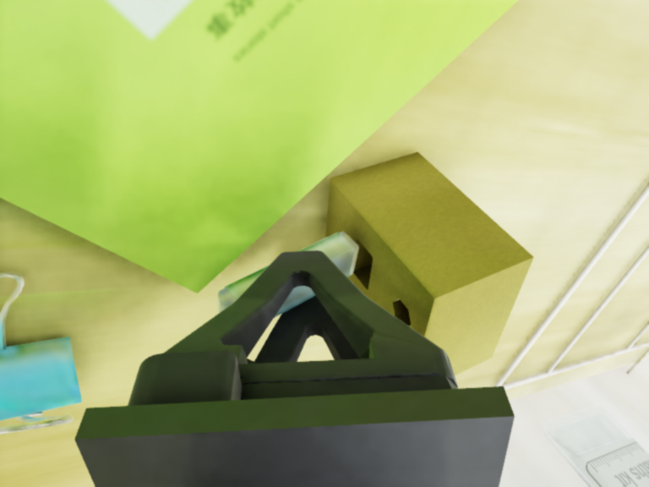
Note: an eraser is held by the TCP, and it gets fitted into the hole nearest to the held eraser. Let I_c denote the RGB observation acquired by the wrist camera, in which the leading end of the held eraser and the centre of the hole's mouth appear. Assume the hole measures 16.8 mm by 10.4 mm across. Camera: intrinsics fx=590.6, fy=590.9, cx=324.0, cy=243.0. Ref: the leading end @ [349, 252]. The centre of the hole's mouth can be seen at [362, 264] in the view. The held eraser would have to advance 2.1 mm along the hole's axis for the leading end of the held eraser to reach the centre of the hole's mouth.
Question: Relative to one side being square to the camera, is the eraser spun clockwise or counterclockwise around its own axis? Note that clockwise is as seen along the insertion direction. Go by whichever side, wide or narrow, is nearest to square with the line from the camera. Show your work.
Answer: Across its leading end, its midline runs from [341, 244] to [357, 260]
Square to the camera, that would run from [343, 240] to [355, 263]
So it's rolled about 33° counterclockwise
Final answer: counterclockwise
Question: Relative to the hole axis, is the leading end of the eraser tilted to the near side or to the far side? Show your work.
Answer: Leading end at [349, 252]
10 mm back along its center line: [327, 263]
If it were straight, that would be at [324, 261]
The difference has a component of 1.2 px to the near side
At about 1.09 px/mm, that's 1.2 / 1.09 = 1.1 mm
Its back end leans asin(1.1 / 10) = 6° that way, so its leading end points to the far side
Final answer: far side
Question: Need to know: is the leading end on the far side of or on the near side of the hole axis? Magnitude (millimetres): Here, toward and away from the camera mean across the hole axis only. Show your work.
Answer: Leading end at [349, 252], hole at [362, 264]
Gap along the axis ≈ 2.1 mm
Pushed straight in, it lands at [354, 250]
Its miss has a component of 2.6 px to the far side
Scale that way ≈ 1.21 px/mm
Offset = 2.6 / 1.21 = 2.1 mm
Final answer: far side, 2.1 mm
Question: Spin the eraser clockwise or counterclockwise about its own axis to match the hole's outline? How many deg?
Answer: counterclockwise, 4°
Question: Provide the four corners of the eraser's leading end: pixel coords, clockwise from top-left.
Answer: [344, 229], [360, 245], [354, 274], [338, 258]
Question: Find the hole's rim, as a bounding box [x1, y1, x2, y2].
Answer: [352, 238, 373, 291]
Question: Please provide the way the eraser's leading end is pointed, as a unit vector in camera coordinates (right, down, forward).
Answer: [0.79, -0.38, 0.49]
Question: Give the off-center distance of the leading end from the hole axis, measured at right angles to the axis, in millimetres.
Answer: 6.1 mm
